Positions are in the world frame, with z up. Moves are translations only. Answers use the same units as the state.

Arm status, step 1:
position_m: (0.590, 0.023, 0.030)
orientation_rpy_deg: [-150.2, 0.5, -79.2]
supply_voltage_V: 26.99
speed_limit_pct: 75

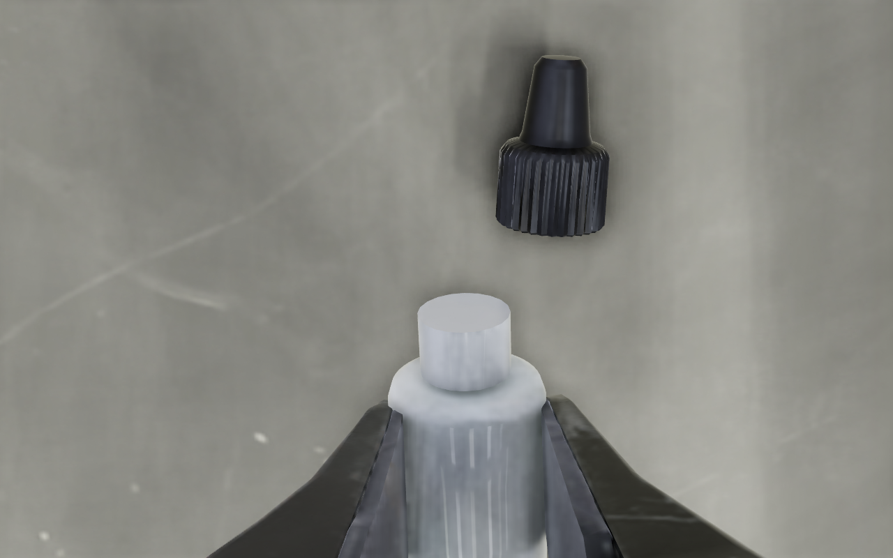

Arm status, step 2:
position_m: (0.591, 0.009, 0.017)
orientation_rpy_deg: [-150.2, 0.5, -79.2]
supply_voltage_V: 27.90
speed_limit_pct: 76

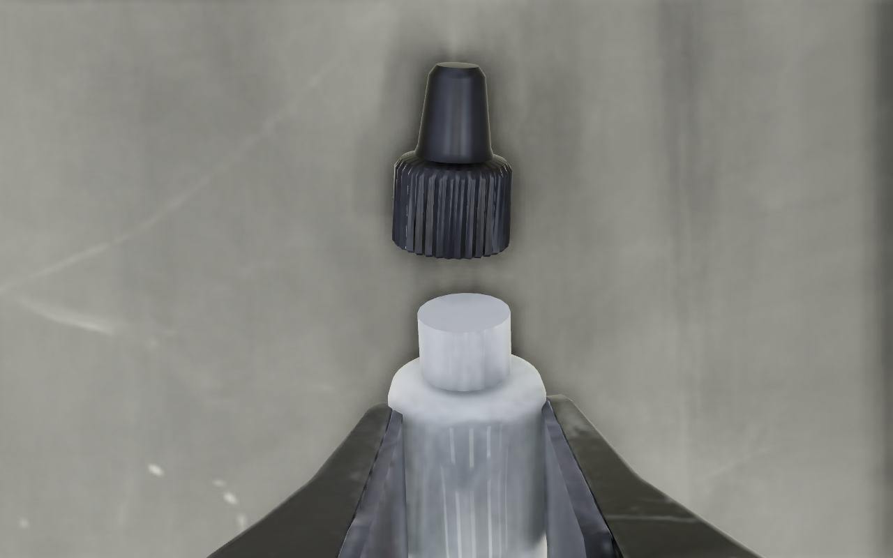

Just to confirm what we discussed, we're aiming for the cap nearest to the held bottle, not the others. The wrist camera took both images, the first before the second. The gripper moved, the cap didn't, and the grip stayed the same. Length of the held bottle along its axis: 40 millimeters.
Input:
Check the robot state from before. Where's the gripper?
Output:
(0.591, 0.009, 0.017)

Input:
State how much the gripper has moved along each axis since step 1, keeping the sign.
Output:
(0.001, -0.014, -0.013)

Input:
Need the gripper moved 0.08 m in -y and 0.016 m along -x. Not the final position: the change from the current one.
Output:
(-0.016, -0.080, 0.000)
